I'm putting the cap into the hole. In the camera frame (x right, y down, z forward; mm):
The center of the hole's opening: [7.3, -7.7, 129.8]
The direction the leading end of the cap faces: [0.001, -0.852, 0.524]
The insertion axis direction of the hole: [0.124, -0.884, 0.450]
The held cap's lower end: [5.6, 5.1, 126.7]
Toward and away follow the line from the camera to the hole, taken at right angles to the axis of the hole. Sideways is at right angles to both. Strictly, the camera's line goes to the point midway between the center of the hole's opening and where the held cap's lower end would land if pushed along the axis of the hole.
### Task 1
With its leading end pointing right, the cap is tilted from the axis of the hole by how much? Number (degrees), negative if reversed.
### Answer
-7

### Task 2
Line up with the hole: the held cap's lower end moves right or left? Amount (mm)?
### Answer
0 mm

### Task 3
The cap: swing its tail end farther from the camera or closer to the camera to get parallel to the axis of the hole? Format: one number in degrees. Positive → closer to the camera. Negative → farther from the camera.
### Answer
-5

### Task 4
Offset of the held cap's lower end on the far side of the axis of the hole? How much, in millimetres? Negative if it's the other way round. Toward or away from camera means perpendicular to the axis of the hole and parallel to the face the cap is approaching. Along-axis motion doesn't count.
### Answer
3
